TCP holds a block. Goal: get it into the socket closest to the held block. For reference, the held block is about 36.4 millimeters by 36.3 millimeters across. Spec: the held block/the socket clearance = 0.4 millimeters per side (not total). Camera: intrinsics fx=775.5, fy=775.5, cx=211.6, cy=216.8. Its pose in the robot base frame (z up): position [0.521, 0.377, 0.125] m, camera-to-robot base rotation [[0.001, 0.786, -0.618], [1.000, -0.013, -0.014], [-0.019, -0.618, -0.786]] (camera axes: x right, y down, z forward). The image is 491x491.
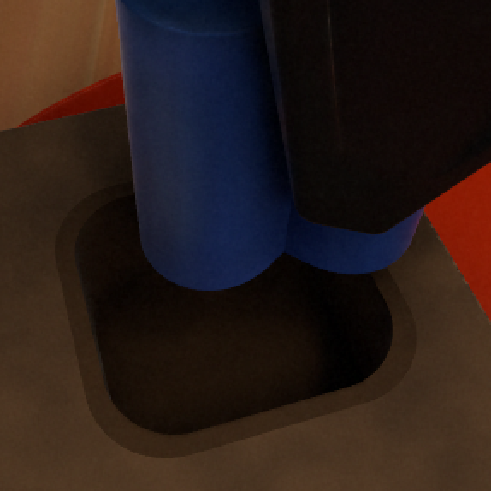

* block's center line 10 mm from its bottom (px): [269, 121]
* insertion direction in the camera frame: [0.02, 0.62, 0.79]
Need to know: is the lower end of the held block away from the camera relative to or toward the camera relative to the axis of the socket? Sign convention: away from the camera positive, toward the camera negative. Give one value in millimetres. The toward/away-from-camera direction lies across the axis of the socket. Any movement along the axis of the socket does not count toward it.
14.6
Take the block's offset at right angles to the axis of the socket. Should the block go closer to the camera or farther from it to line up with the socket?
Closer
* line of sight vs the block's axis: 41°
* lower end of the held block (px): [264, 173]
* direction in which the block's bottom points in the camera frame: [-0.01, 0.61, 0.79]
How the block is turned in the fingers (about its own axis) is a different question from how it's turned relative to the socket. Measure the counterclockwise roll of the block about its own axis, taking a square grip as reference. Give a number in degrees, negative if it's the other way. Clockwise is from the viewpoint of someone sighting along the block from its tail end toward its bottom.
-6
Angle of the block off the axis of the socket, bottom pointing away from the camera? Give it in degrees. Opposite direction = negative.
0
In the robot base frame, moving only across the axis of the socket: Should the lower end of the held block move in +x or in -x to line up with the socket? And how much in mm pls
+x, 14.4 mm
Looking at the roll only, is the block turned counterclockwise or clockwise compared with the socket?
clockwise
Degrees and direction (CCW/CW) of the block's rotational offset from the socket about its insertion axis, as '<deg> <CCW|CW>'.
9 CW
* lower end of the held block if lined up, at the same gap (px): [226, 259]
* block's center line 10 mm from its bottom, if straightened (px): [267, 121]
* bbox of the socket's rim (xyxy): [63, 152, 418, 453]
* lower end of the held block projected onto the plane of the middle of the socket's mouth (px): [263, 198]
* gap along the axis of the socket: 5.4 mm
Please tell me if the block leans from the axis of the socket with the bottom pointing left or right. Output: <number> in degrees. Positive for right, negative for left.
-2
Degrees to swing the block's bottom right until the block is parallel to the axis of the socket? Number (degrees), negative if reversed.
2
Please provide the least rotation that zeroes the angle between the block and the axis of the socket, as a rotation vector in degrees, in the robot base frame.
[2, 0, 0]
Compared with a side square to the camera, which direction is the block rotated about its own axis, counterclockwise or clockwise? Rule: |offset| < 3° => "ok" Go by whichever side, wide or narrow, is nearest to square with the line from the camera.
counterclockwise
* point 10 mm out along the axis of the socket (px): [226, 237]
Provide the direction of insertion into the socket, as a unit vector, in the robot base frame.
[0.00, 0.00, -1.00]
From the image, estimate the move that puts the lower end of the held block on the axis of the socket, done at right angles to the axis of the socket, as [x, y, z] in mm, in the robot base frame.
[14.4, -5.4, 0.0]
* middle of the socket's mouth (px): [226, 282]
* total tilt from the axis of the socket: 2°
